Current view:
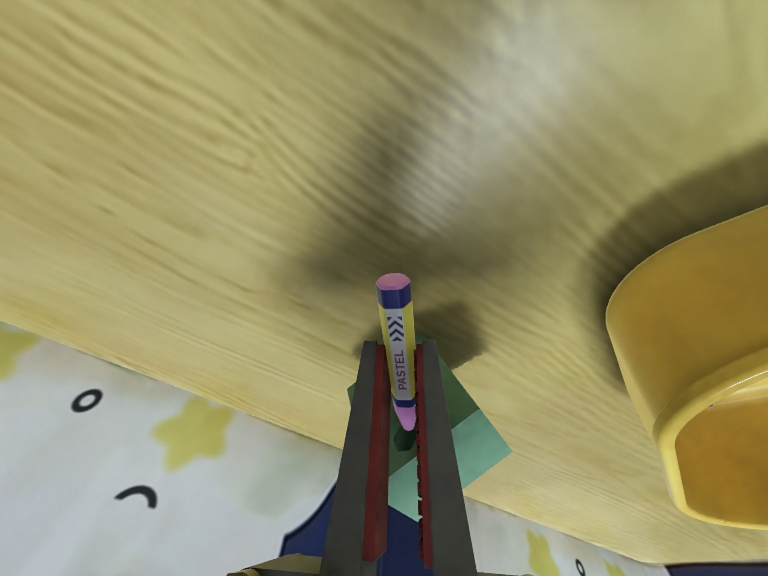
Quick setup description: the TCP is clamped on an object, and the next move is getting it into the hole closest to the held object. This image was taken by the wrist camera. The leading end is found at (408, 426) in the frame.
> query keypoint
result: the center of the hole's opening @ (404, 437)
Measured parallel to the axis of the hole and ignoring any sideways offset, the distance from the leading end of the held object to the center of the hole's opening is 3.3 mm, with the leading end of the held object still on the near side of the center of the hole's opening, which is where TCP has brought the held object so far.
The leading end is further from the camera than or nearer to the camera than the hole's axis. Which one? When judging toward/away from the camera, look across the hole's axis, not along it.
Nearer

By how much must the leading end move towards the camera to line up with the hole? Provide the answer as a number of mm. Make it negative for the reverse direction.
-1

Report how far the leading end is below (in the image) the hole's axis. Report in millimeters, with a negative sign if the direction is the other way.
-5

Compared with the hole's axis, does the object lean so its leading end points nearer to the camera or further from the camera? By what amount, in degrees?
14° further

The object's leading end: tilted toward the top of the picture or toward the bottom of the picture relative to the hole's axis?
Down

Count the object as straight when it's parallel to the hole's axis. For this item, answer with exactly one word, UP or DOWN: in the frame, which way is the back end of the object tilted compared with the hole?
UP

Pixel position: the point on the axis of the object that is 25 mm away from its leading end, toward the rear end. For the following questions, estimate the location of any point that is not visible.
(404, 387)

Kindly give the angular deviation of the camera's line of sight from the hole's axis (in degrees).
38

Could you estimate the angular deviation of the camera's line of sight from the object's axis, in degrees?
34

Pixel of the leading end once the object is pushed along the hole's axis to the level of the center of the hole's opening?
(412, 429)
